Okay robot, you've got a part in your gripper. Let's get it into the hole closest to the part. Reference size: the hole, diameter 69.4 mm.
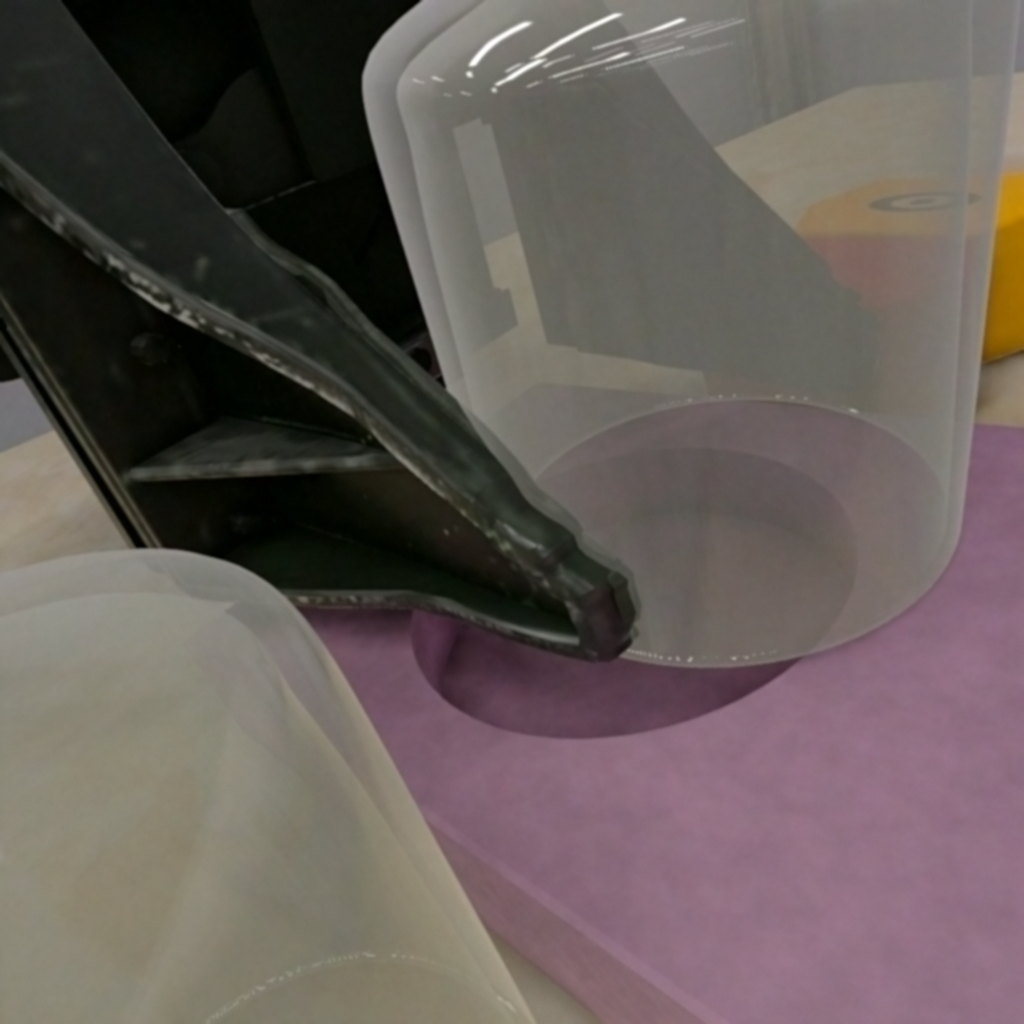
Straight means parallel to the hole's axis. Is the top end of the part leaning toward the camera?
Yes
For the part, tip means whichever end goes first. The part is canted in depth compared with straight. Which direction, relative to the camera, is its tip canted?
Away from the camera
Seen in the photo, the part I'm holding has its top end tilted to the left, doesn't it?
No
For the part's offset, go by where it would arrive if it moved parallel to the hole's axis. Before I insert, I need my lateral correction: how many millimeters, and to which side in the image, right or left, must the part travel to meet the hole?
16.2 mm, left
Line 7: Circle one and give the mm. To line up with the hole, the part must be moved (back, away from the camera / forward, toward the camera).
Forward, toward the camera, 3.9 mm
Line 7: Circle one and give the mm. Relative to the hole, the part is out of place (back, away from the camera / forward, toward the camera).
Back, away from the camera, 3.9 mm
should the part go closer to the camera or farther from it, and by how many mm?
closer to the camera, 3.9 mm
